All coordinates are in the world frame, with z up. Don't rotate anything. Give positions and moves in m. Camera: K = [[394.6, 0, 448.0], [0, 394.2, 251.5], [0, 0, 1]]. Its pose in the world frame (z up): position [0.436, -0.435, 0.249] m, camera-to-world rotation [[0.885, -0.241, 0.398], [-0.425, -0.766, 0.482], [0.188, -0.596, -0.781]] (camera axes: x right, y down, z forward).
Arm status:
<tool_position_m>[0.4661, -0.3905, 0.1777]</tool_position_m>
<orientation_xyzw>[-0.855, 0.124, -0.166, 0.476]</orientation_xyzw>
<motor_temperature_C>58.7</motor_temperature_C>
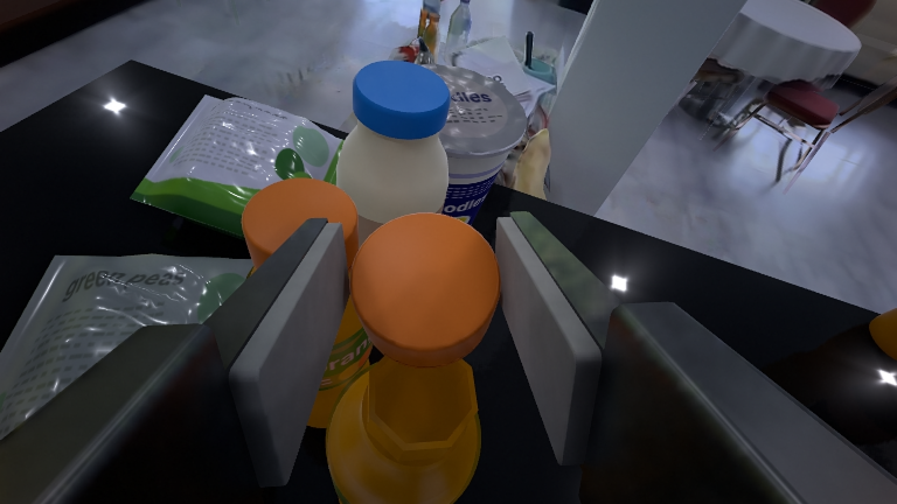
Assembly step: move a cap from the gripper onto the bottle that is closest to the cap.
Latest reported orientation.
[-0.855, 0.124, -0.166, 0.476]

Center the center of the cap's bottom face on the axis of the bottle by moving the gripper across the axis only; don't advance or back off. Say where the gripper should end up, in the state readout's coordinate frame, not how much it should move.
[0.4587, -0.4082, 0.1777]
